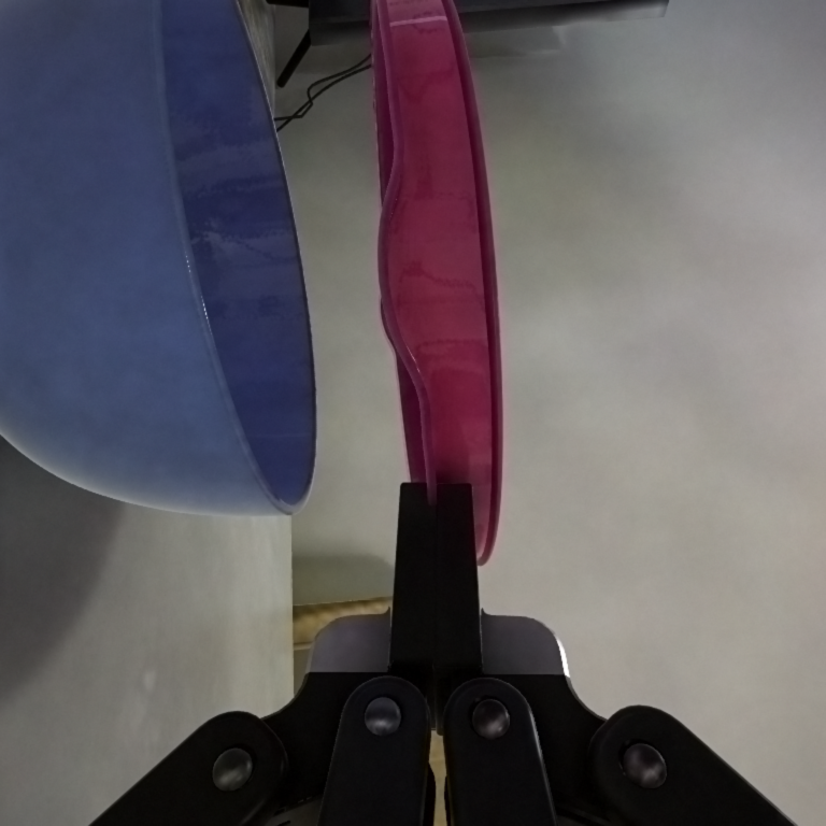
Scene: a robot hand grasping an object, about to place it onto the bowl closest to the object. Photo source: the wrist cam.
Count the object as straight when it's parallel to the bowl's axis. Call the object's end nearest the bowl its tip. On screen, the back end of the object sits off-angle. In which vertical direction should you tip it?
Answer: Up

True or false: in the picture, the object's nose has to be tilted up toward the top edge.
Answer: False

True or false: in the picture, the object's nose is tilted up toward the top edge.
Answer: True

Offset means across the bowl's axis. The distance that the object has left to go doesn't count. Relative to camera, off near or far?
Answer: Far

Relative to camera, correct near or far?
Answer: Near

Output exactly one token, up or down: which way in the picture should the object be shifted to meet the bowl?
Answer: up

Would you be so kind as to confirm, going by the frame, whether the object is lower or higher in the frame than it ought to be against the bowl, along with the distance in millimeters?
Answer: Lower, 19 mm
